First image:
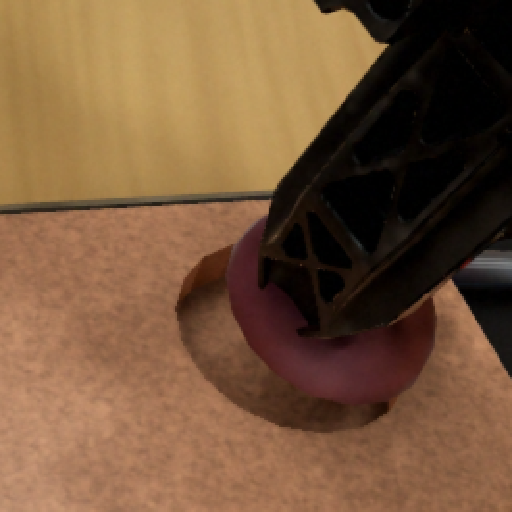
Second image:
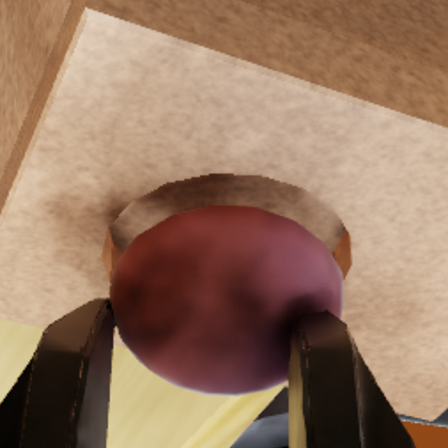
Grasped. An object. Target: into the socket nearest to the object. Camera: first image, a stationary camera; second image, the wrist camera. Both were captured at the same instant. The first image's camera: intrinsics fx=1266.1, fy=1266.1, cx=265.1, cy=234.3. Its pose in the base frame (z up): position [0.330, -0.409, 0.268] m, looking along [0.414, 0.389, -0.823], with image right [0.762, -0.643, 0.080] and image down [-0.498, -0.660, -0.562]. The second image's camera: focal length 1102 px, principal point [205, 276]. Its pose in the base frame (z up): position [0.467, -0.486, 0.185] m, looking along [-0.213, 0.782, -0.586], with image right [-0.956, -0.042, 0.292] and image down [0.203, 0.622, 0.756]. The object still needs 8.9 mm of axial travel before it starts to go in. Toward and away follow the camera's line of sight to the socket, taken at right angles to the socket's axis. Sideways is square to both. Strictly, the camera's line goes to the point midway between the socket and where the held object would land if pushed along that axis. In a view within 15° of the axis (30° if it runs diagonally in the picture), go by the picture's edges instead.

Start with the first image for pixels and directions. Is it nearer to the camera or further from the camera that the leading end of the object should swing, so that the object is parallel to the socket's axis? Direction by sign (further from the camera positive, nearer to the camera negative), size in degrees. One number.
-3

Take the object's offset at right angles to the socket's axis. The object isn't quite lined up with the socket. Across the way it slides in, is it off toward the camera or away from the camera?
toward

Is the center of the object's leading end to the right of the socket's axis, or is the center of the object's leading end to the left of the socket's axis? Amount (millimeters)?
right, 3.1 mm

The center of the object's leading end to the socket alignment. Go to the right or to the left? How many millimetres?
left, 3.1 mm
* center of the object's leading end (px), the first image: [324, 311]
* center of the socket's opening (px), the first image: [294, 331]
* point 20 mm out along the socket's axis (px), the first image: [331, 257]
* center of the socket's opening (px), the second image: [227, 260]
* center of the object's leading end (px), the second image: [226, 288]
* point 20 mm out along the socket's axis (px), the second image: [227, 352]
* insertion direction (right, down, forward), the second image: [0.01, -0.78, 0.62]
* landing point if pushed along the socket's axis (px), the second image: [226, 248]
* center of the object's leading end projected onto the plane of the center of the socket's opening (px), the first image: [308, 343]

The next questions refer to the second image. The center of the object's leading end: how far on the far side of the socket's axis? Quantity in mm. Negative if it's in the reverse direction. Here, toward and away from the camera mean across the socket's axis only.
-3.4

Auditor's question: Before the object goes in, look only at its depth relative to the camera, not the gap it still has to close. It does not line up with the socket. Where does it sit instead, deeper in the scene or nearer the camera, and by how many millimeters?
Nearer the camera, 3.4 mm
